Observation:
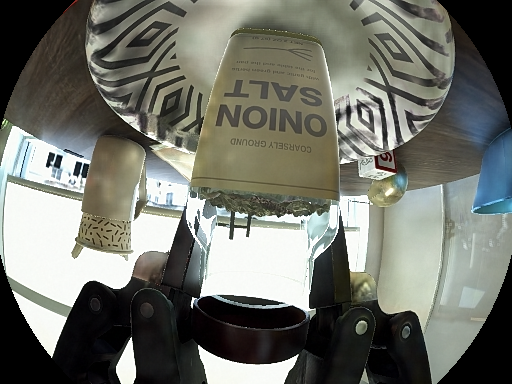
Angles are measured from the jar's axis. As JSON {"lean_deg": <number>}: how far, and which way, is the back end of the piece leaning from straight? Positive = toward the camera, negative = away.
{"lean_deg": 10}

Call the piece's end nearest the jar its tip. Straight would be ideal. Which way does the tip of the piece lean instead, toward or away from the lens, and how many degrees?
Away from the lens, 10°

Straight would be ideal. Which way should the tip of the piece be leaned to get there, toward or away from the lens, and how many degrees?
Toward the lens, 10°

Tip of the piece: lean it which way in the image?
Left

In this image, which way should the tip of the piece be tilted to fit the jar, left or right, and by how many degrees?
Left, 2 degrees

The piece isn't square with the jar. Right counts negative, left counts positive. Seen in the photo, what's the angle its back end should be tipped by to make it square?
-2°

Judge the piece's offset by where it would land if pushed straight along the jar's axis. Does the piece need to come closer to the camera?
Yes.

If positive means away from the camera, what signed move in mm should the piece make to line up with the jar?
-3.0 mm

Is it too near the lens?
No
